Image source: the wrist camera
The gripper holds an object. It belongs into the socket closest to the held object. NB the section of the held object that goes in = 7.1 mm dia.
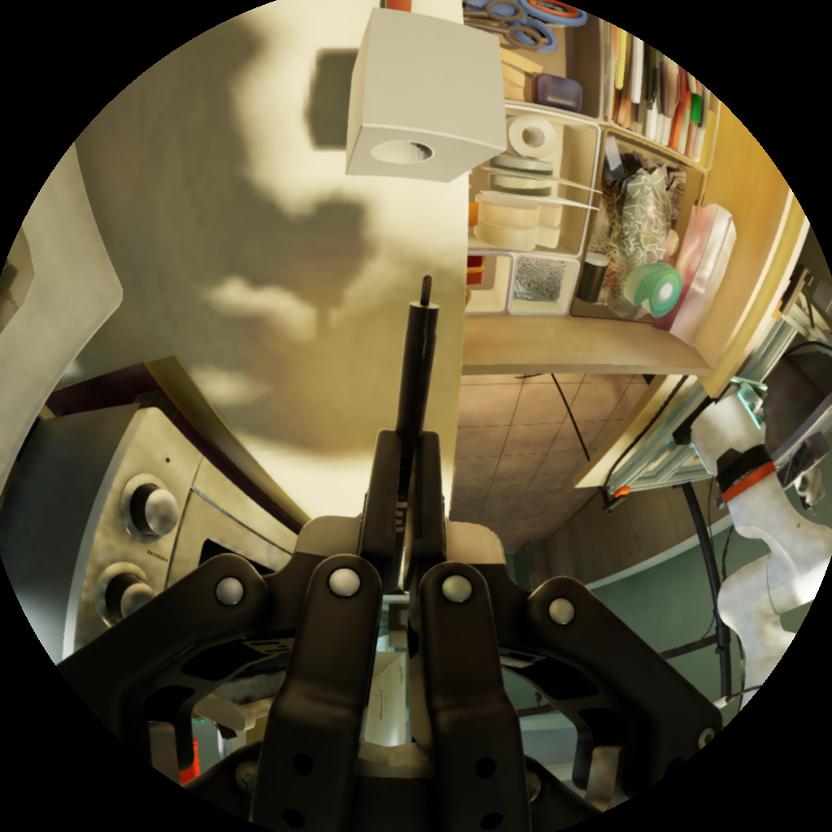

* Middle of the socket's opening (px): [403, 152]
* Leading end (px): [428, 275]
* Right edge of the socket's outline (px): [432, 153]
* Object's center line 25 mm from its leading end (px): [414, 383]
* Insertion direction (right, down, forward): [0.02, -0.90, -0.44]
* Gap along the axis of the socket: 27.5 mm
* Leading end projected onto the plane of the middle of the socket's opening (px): [430, 152]
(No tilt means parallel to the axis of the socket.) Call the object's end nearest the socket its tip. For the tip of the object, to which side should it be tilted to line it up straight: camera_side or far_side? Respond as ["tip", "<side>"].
["tip", "far_side"]
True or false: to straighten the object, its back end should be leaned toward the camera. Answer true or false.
true
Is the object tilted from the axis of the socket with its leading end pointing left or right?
Right
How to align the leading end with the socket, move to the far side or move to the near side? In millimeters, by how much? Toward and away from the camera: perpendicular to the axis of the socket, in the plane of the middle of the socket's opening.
Far side, 0.5 mm
